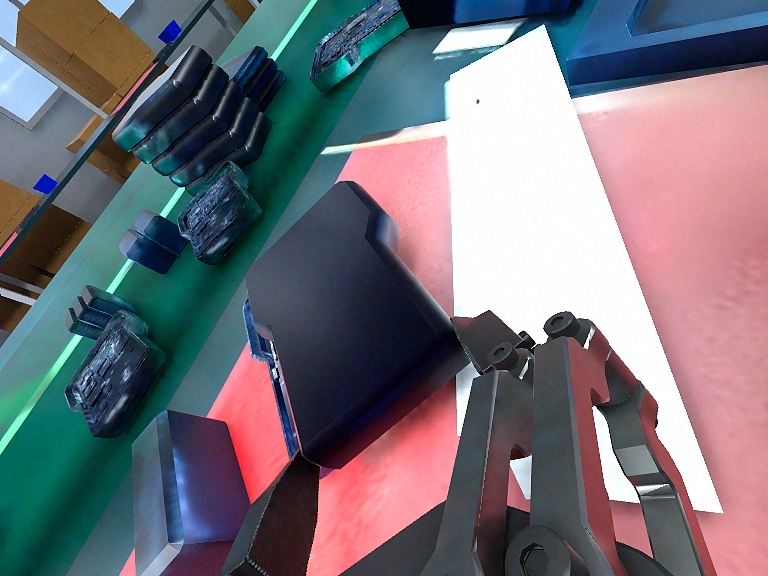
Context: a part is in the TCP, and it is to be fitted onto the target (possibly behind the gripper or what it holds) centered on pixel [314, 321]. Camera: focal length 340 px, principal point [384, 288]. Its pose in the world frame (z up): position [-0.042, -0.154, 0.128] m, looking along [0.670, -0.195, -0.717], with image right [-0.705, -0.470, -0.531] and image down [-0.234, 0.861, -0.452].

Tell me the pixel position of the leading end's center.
[347, 307]
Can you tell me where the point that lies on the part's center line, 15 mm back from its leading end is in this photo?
[330, 295]
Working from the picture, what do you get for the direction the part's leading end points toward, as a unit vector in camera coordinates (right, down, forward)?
[0.54, 0.46, 0.70]
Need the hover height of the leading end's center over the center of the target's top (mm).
2
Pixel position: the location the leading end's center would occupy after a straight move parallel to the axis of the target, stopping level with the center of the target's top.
[349, 308]
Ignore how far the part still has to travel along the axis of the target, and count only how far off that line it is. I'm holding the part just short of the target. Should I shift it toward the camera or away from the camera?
I should shift it away from the camera.
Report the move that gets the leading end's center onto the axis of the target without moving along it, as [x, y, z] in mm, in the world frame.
[20.5, 15.3, 0.0]
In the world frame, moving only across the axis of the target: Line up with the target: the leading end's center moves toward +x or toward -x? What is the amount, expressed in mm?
21 mm +x
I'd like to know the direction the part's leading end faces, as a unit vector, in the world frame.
[-0.02, 0.01, -1.00]
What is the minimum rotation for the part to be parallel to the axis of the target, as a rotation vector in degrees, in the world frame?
[0, -1, 0]
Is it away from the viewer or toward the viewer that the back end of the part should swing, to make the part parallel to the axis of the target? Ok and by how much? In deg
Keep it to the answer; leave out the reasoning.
1° toward
